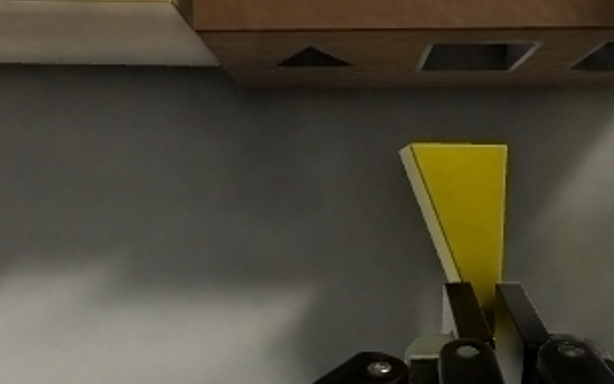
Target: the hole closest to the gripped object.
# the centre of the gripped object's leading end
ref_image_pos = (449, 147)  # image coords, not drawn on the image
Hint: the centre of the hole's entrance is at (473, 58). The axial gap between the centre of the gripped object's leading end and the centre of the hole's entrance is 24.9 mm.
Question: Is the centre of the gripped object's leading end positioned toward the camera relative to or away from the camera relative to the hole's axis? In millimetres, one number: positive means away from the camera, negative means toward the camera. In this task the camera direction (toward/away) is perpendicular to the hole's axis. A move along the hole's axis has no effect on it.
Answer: -6

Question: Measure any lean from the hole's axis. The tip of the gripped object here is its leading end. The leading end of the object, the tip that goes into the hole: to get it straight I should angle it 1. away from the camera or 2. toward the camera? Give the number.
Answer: 1

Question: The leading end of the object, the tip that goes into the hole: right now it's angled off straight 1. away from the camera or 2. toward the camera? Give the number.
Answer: 2

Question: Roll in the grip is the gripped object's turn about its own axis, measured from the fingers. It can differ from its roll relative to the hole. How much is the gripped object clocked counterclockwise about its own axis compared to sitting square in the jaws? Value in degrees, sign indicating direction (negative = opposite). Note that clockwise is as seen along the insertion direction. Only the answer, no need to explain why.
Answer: -3

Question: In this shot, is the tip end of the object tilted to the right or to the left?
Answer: It's tilted to the right.

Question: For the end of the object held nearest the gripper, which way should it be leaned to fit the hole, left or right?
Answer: right

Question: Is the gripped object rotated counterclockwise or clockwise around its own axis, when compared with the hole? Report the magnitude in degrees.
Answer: Clockwise, 1°

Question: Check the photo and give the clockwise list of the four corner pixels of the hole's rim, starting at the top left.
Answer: (434, 43), (537, 42), (507, 70), (420, 71)

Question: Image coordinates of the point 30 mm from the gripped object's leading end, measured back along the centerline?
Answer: (445, 254)

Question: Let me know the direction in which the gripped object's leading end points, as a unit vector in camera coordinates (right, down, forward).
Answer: [0.01, -0.98, -0.18]

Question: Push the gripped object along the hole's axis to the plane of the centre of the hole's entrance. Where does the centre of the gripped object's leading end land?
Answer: (449, 54)
